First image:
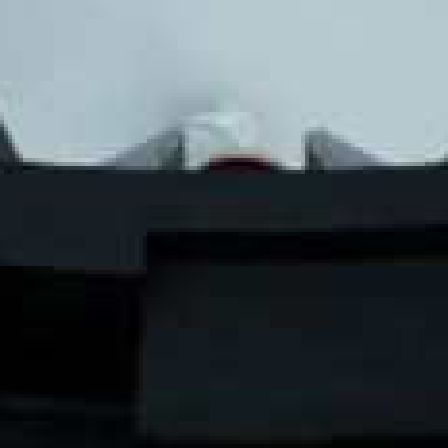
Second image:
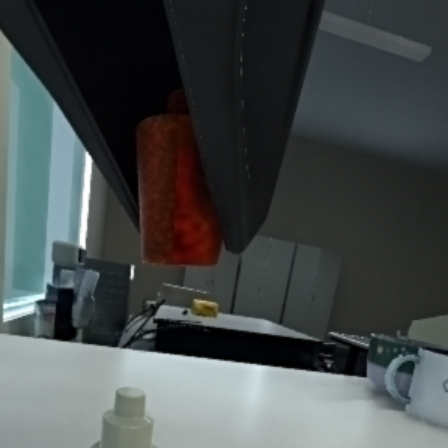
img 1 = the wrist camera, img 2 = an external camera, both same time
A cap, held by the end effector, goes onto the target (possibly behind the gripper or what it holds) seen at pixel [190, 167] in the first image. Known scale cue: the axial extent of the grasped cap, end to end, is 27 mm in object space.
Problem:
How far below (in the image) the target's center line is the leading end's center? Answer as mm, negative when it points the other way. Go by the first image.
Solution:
1
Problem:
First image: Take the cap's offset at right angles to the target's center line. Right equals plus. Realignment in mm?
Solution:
-10 mm
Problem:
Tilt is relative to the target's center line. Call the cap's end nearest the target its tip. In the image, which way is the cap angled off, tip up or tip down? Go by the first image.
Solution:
Tip up
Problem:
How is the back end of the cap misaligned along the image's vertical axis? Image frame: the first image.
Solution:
Tilted down
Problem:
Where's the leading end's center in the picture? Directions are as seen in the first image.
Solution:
(245, 188)
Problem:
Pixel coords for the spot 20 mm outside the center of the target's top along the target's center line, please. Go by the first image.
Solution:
(183, 176)
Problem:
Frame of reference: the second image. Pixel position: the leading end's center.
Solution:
(181, 263)
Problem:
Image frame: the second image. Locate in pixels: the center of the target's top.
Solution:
(130, 391)
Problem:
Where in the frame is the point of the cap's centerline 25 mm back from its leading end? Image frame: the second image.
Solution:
(182, 112)
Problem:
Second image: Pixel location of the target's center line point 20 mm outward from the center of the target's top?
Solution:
(140, 303)
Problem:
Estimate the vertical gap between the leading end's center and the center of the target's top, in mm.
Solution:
29 mm
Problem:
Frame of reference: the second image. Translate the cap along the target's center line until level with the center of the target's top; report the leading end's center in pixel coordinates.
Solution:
(161, 405)
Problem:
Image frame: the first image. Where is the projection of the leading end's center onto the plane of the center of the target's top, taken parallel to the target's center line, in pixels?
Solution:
(247, 172)
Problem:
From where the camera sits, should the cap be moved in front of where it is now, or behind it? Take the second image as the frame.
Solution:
behind
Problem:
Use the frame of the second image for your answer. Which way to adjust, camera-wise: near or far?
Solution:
Far.
